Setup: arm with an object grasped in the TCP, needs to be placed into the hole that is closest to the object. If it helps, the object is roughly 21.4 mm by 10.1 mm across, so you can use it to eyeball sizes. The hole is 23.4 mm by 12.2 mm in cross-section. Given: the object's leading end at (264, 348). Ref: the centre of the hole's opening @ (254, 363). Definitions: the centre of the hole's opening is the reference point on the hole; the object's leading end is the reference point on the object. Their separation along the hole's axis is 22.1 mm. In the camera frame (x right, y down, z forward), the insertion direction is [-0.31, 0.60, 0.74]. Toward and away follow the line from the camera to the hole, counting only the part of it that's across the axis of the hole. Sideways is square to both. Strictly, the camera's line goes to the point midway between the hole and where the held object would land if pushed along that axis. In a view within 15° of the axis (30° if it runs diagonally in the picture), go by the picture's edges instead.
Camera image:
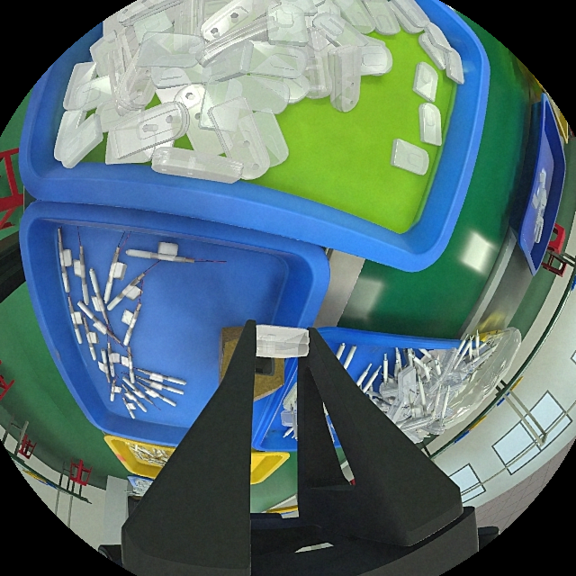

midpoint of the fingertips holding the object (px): (278, 332)
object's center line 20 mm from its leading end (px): (270, 345)
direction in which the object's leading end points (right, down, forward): [-0.24, 0.32, 0.92]
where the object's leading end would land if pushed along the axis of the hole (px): (256, 360)
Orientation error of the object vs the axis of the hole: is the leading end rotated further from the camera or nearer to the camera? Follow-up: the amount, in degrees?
19.3 deg further
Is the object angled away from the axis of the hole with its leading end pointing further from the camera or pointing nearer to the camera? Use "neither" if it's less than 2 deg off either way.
further
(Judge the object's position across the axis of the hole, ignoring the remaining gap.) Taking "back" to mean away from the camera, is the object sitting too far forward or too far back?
too far back
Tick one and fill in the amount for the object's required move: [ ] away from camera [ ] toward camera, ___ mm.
Toward camera, 2.7 mm
